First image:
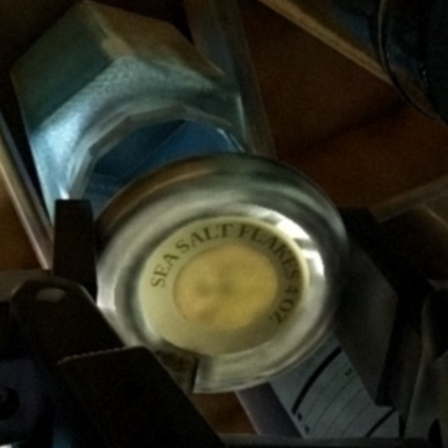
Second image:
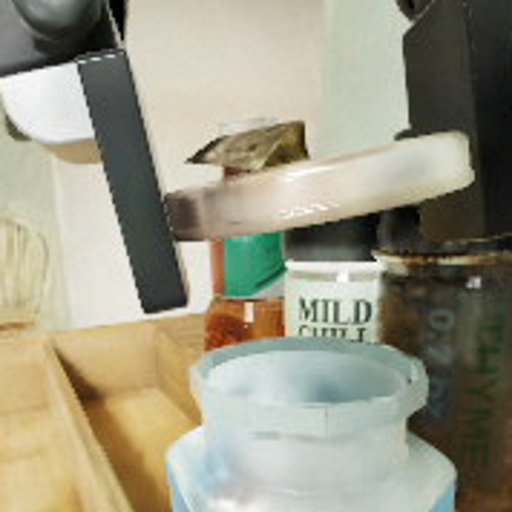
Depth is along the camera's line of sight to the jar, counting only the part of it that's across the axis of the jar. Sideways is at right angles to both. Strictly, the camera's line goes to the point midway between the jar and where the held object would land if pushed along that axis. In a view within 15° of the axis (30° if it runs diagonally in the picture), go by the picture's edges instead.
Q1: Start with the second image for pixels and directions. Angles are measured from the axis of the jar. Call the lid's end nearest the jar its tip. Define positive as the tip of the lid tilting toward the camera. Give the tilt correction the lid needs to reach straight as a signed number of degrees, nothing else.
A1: 4
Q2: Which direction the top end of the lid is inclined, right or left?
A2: It is inclined to the left.
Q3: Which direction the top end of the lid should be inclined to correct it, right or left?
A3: It should be inclined to the right.
